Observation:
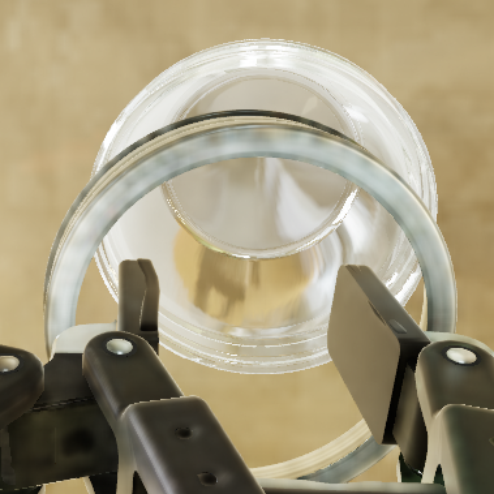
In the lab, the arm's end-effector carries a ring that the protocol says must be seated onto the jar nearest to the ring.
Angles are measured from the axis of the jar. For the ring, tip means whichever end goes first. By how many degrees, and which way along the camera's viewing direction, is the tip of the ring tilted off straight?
5.6° away from the camera

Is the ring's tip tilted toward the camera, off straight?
No.

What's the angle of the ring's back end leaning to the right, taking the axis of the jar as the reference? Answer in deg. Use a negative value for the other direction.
11.6

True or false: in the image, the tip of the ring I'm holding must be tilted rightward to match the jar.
True

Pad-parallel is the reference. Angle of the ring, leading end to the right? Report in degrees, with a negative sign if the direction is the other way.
-0.2

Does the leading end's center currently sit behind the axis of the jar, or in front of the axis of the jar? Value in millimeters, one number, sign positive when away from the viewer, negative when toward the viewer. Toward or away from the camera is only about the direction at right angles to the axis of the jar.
13

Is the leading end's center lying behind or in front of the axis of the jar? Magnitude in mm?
behind, 13 mm
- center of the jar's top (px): [254, 226]
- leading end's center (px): [236, 304]
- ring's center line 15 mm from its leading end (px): [248, 328]
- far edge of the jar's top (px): [241, 375]
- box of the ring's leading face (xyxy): [44, 109, 431, 474]
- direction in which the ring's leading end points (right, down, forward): [0.02, -0.27, 0.96]
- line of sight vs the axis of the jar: 18.7 degrees
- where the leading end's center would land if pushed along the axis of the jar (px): [239, 273]
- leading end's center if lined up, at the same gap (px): [252, 253]
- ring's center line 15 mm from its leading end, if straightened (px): [233, 333]
